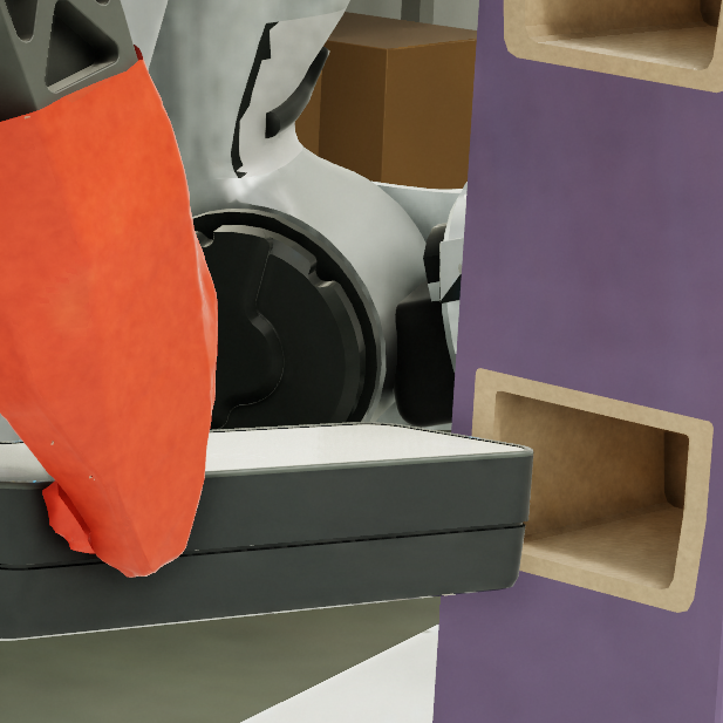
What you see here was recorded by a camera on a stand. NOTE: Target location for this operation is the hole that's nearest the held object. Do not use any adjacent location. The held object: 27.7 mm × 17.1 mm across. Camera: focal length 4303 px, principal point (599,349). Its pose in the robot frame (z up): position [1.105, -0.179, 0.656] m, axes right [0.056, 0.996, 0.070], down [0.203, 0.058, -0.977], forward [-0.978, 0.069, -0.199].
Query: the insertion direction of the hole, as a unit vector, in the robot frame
[-0.75, 0.66, 0.00]
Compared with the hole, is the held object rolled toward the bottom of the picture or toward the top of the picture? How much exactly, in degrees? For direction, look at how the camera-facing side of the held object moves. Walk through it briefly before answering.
Across its leading end, its midline runs from (454,570) to (464,434)
Matched to the hole, that would run from (450,569) to (467,435)
So it's rolled about 4° toward the top of the picture
=> up, 4°
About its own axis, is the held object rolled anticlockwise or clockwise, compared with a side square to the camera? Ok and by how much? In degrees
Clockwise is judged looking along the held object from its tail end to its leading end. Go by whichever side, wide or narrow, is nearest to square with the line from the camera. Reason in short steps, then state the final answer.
Across its leading end, its midline runs from (454,570) to (464,434)
Square to the camera, that would run from (464,571) to (453,434)
So it's rolled about 11° clockwise
=> clockwise, 11°
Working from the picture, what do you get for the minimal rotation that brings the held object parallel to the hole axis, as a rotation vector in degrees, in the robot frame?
[3, 4, 2]
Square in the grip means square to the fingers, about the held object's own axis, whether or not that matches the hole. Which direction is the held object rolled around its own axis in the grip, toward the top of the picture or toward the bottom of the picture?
down
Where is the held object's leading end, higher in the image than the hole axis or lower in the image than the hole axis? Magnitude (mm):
higher, 2.0 mm
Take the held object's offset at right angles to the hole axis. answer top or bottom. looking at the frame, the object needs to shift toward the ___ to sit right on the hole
bottom
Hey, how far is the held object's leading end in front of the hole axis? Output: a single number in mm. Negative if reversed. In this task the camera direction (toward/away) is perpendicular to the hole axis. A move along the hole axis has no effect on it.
-0.5
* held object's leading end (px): (459,502)
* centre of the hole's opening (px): (585,490)
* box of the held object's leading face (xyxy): [378, 421, 542, 585]
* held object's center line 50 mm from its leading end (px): (169,525)
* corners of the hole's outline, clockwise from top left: (496,389), (689,435), (677,594), (485,543)
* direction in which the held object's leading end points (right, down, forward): [0.63, -0.02, 0.78]
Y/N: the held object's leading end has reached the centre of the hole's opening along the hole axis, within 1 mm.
no
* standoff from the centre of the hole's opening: 23.7 mm
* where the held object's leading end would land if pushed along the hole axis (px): (579,475)
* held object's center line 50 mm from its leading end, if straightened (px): (175,566)
